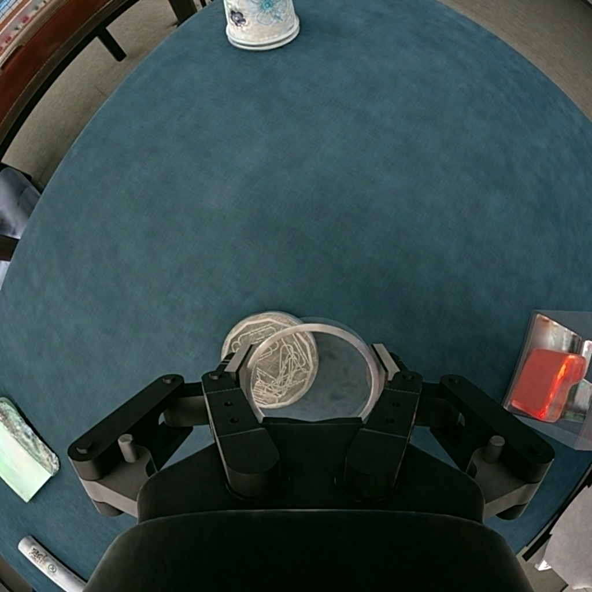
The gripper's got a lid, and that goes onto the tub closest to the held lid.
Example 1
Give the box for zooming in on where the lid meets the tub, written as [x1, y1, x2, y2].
[140, 240, 450, 550]
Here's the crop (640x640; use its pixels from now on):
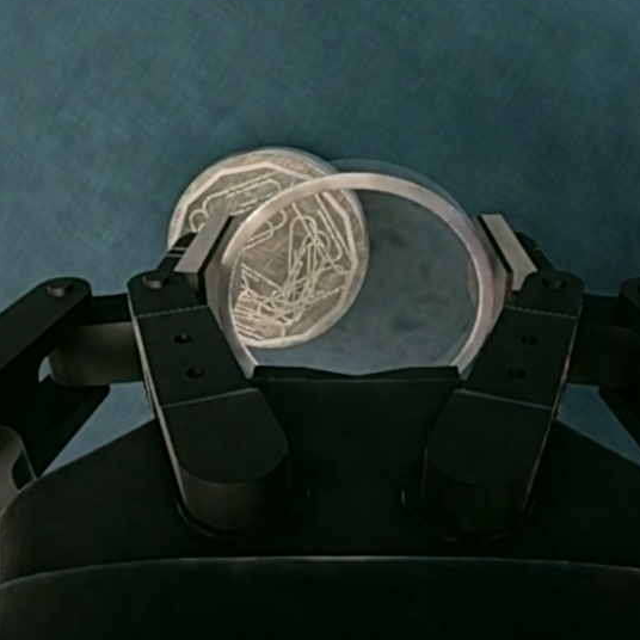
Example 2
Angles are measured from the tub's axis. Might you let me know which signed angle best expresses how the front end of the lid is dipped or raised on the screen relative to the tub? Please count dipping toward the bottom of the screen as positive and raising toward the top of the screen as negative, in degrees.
-12.3°
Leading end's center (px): [355, 283]
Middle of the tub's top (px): [262, 256]
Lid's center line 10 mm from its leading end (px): [355, 304]
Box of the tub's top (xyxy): [170, 162, 357, 345]
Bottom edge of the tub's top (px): [263, 345]
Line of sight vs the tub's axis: 15.0°
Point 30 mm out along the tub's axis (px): [243, 283]
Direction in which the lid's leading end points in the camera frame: [0.05, -0.19, 0.98]
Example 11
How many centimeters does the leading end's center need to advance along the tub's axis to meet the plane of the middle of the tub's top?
Hard to tell when looking along the axis: roughly 1.80 to 3.60 cm. A side view would help.
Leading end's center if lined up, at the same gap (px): [243, 282]
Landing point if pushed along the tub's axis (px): [354, 257]
